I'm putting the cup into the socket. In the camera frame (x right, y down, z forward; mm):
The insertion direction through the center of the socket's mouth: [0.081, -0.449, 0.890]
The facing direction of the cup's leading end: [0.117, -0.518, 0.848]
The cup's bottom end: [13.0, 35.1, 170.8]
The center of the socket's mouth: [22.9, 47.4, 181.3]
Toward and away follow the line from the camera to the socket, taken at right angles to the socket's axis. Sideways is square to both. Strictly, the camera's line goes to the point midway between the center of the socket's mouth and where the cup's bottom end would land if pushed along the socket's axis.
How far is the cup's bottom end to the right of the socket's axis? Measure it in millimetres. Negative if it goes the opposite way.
-8.6

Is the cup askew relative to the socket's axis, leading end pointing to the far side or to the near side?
near side

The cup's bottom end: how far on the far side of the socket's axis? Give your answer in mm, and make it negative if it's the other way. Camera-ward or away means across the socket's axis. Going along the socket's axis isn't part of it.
-16.3

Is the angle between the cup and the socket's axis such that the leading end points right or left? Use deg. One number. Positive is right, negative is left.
+2
